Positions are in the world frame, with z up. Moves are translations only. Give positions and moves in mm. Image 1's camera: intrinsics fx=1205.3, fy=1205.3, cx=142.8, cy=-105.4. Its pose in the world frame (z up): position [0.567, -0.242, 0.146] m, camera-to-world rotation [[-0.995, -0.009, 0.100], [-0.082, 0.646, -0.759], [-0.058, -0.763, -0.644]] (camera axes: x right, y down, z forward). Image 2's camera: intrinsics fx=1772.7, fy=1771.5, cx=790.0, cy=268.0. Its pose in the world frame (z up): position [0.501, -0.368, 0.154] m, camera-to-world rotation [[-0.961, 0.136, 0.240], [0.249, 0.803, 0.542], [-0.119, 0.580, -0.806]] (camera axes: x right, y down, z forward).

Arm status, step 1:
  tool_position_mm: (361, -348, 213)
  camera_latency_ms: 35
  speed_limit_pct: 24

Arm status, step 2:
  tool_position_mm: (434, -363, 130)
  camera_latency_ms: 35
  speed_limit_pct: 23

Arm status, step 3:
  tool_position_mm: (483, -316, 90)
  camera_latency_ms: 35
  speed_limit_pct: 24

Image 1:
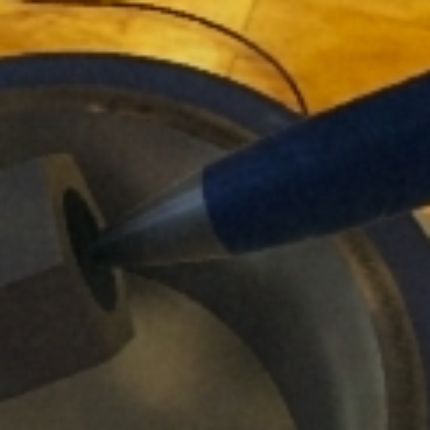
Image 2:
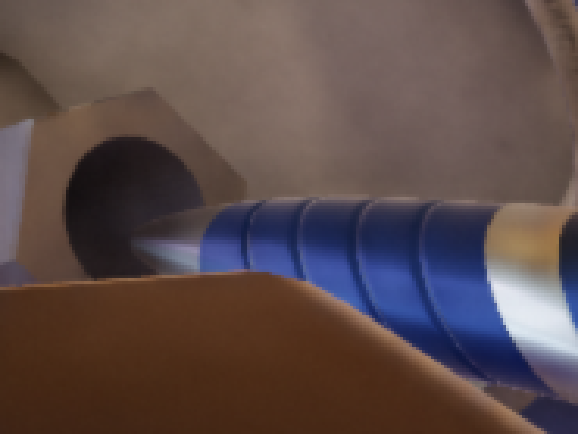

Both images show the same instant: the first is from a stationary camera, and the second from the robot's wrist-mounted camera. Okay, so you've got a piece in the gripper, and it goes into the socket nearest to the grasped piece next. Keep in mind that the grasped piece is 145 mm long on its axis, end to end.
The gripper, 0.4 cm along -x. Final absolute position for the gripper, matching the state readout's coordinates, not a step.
(479, -316, 90)

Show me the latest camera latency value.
35 ms

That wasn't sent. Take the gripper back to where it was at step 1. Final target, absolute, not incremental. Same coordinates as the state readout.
(361, -348, 213)
